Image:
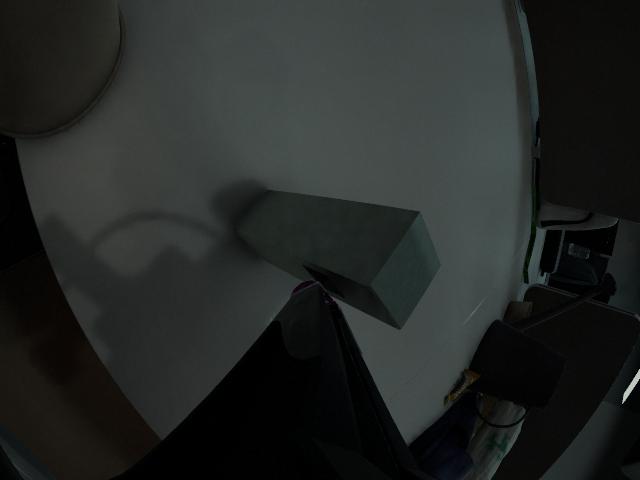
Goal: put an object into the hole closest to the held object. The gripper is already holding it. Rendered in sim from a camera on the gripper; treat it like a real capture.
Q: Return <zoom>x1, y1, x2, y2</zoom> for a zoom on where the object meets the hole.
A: <zoom>290, 240, 400, 350</zoom>
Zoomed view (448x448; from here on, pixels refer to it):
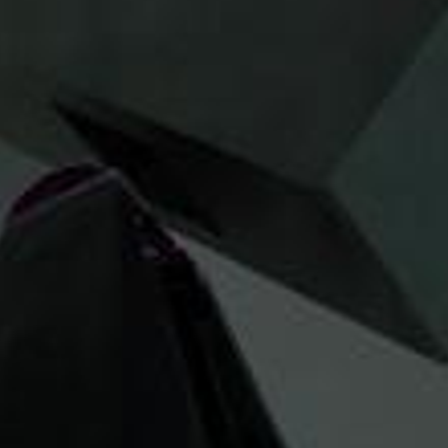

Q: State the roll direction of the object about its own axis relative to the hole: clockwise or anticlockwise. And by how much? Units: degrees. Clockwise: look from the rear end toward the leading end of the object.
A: clockwise, 8°

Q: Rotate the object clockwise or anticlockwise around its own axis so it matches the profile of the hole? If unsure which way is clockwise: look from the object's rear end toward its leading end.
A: anticlockwise

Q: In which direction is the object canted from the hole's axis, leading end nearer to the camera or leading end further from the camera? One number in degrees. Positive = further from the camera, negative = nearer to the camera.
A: -11

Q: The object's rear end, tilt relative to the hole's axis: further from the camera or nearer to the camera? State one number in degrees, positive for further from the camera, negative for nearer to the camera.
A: 11

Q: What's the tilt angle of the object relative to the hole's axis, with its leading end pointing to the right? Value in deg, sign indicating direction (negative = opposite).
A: 9

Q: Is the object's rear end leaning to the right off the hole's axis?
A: no

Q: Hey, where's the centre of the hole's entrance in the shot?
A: (137, 169)

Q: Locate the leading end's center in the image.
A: (149, 213)

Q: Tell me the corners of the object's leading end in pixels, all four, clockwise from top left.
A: (82, 140), (142, 205), (216, 285), (158, 224)

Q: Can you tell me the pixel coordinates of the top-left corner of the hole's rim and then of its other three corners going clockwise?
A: (44, 97), (149, 145), (231, 241), (127, 189)

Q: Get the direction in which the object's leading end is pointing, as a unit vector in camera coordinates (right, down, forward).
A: [0.74, -0.67, 0.10]

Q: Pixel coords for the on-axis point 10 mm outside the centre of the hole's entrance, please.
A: (63, 262)

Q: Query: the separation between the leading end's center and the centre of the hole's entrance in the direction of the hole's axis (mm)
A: 2 mm

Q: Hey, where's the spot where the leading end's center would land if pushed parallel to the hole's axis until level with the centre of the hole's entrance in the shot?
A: (167, 191)

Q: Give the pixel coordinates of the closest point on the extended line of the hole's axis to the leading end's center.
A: (120, 191)
